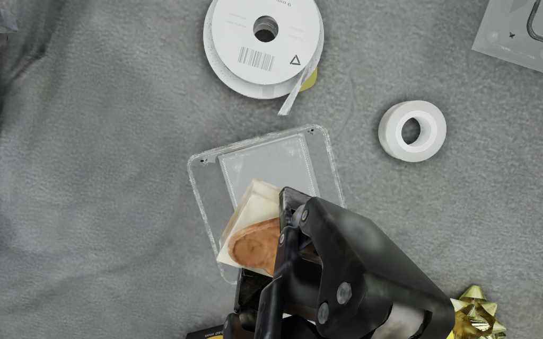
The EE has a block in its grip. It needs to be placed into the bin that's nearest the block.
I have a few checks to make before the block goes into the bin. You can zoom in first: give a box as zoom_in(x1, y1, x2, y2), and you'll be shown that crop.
zoom_in(150, 59, 430, 339)
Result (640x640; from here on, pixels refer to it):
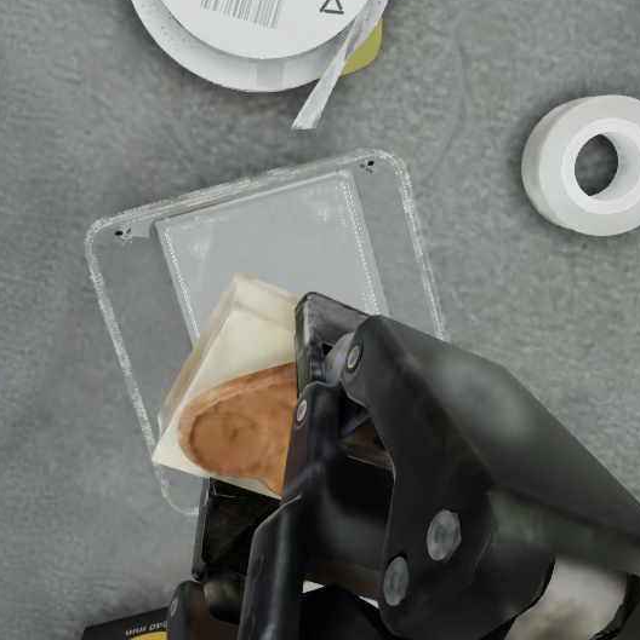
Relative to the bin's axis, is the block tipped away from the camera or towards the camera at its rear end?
Away
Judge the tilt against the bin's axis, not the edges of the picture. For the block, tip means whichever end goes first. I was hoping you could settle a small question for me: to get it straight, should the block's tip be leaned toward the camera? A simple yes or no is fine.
No
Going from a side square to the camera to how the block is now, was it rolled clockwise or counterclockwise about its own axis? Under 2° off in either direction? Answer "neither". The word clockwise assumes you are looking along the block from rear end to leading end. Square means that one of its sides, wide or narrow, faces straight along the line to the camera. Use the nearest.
Clockwise
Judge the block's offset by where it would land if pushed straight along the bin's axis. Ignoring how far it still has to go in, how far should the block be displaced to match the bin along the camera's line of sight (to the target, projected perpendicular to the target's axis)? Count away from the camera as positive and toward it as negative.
-1 mm
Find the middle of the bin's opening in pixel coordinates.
(280, 339)
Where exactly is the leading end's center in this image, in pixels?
(281, 377)
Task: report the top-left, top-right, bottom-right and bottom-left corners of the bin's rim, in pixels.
(87, 234), (390, 149), (462, 438), (178, 515)
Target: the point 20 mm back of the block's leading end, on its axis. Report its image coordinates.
(285, 429)
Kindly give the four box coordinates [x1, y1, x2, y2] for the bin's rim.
[87, 149, 462, 515]
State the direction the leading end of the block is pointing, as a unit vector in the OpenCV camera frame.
[-0.04, -0.49, 0.87]
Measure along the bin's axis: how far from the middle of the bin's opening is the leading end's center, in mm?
33 mm
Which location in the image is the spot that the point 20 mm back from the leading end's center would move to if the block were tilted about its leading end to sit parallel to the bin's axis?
(283, 404)
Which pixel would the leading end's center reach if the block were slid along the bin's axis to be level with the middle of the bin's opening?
(279, 343)
